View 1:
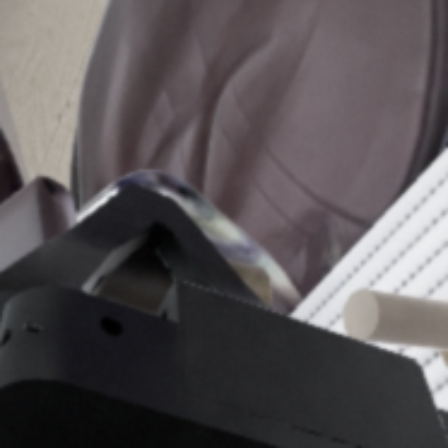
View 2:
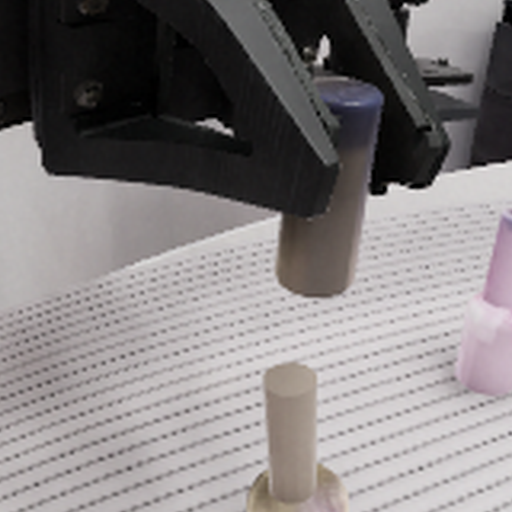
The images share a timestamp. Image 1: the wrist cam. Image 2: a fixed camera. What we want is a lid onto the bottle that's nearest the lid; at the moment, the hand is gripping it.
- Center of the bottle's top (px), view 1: (360, 314)
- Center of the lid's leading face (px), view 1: (254, 301)
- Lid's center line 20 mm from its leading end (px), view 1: (173, 283)
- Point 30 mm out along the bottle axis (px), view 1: (250, 300)
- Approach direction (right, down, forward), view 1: [0.90, 0.12, 0.41]
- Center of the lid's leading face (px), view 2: (314, 277)
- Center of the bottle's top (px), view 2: (290, 378)
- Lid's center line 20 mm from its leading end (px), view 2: (326, 185)
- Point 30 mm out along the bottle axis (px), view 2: (290, 254)
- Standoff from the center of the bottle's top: 26 mm
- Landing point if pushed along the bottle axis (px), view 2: (312, 381)
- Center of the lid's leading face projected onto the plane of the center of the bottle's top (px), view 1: (346, 313)

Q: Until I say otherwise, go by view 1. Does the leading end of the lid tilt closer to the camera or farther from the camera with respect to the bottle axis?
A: Closer

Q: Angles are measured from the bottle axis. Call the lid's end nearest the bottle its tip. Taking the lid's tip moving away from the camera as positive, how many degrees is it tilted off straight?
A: -5°

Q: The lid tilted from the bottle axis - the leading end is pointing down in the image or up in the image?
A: Down

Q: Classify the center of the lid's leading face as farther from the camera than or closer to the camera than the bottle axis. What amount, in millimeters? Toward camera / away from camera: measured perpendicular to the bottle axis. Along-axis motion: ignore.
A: 5 mm farther

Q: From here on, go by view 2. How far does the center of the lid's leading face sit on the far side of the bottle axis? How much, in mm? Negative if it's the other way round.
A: -1

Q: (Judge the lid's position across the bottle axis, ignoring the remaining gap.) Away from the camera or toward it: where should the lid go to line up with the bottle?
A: Away from it
